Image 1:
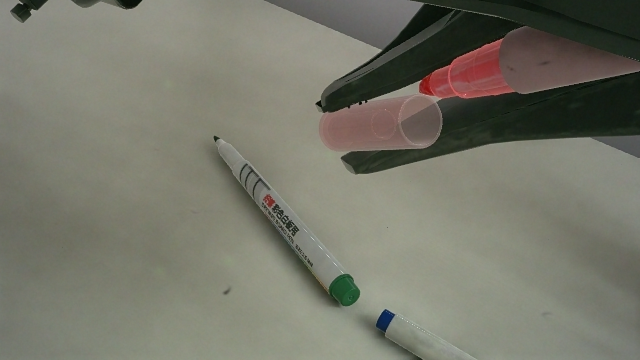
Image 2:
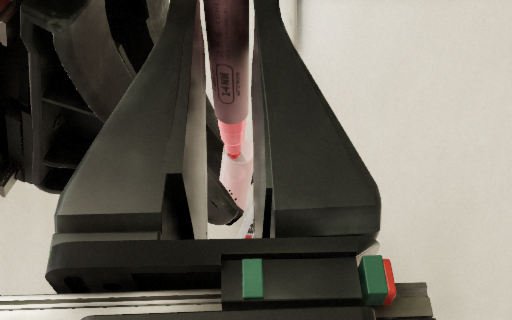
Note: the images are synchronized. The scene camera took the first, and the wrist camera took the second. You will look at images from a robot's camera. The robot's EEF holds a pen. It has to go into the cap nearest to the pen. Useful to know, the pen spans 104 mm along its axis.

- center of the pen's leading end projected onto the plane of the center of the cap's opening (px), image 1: (407, 90)
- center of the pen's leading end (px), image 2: (233, 158)
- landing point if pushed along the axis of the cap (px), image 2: (232, 165)
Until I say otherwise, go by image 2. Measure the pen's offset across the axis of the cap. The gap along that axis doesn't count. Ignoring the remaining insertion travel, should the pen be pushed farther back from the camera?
Yes.
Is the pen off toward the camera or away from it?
toward
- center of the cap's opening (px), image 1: (420, 121)
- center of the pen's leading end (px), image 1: (420, 88)
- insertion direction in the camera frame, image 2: [-0.11, 0.57, 0.82]
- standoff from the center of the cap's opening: 4.9 mm
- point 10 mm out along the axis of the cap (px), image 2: (242, 134)
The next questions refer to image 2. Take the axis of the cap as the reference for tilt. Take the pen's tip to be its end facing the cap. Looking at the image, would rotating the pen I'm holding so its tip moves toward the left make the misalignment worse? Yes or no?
No
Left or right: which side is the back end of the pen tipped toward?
Left
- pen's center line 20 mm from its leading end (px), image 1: (491, 68)
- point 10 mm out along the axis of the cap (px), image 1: (449, 118)
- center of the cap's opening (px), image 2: (239, 150)
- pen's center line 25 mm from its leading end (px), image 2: (231, 114)
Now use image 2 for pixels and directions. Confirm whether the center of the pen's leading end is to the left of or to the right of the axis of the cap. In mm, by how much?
1.8 mm left
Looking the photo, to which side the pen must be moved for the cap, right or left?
Right
